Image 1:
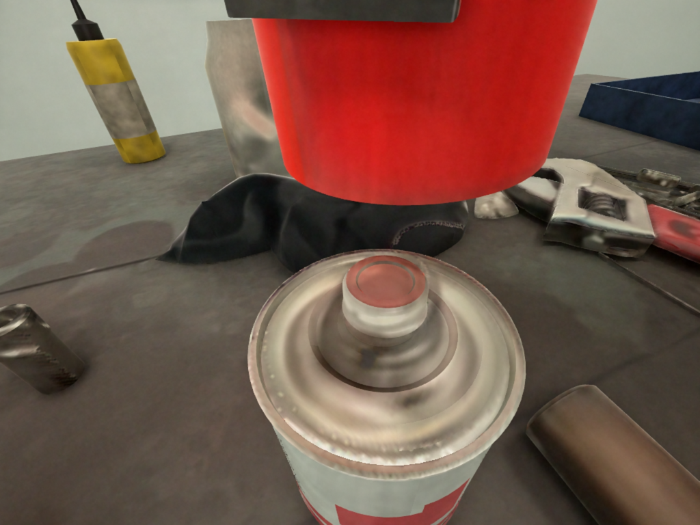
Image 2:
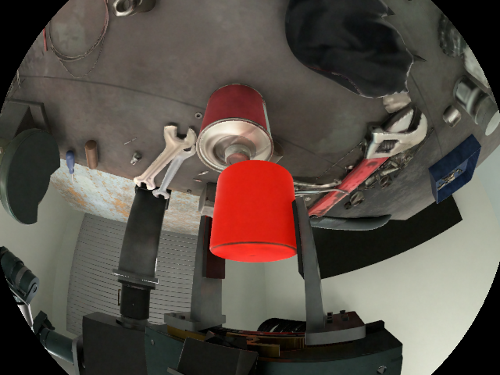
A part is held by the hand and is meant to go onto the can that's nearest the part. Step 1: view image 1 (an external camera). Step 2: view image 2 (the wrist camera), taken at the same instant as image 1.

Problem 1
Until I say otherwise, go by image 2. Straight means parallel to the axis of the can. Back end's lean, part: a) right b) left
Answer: b
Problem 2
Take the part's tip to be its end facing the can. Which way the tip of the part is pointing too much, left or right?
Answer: It points too much to the right.
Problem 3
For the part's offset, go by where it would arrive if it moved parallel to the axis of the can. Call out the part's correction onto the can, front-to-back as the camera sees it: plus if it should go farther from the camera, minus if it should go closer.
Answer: +4.8 mm
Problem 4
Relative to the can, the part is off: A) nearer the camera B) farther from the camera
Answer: A
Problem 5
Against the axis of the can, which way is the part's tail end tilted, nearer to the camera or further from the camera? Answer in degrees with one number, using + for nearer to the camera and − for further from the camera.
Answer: 0
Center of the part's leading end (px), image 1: (407, 140)
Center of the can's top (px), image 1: (385, 278)
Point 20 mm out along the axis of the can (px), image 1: (387, 209)
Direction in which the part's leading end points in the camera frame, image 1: [0.09, 0.75, 0.65]
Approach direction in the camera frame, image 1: [0.04, 0.78, 0.63]
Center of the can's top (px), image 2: (237, 161)
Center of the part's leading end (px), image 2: (255, 186)
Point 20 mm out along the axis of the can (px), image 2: (237, 179)
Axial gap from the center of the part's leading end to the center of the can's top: 29.9 mm
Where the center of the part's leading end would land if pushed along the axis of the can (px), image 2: (253, 156)
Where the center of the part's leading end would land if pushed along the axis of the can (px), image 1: (399, 247)
